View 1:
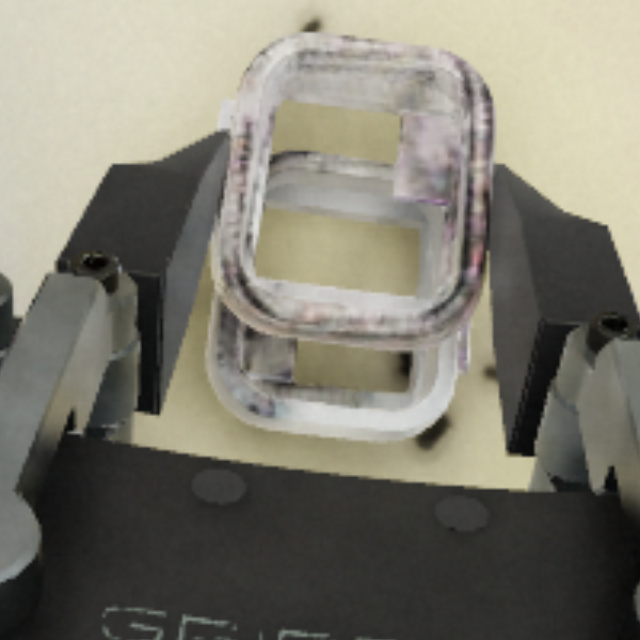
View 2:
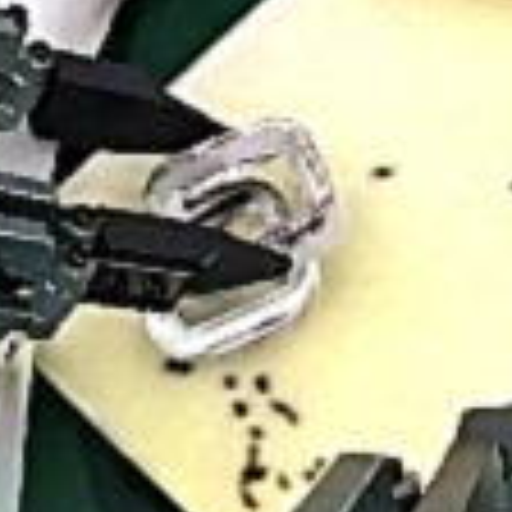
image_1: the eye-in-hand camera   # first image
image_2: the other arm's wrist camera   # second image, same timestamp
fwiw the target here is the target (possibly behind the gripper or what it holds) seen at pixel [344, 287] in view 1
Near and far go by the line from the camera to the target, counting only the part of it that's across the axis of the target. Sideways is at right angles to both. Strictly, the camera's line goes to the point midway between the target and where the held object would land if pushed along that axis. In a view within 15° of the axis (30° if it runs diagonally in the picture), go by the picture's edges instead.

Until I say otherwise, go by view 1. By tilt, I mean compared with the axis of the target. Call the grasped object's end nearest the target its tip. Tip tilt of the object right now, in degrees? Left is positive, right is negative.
-7°
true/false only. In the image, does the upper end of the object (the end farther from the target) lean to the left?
true
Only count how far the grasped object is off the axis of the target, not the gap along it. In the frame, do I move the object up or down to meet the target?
down
